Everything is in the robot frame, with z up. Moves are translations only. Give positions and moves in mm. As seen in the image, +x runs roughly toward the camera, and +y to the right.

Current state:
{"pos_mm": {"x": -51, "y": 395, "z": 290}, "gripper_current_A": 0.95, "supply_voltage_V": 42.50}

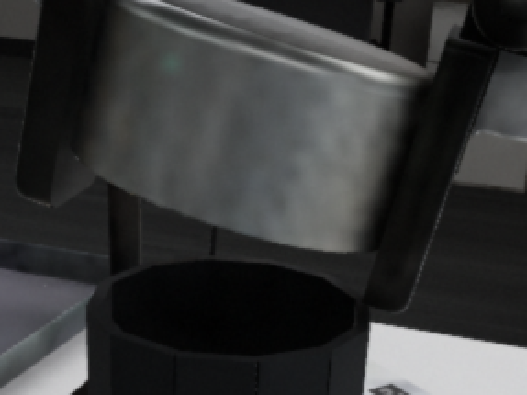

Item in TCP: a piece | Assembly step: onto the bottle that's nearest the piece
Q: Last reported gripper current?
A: 0.95 A
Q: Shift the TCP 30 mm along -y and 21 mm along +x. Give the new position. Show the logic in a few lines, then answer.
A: Now at {"x": -51, "y": 395, "z": 290}
Move by {"x": 21, "y": -30, "z": 0}
x: -51 + 21 = -30
y: 395 - 30 = 365
z: 290 + 0 = 290
So: {"x": -30, "y": 365, "z": 290}
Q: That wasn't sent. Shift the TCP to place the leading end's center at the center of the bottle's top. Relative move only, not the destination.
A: {"x": 4, "y": -1, "z": -17}
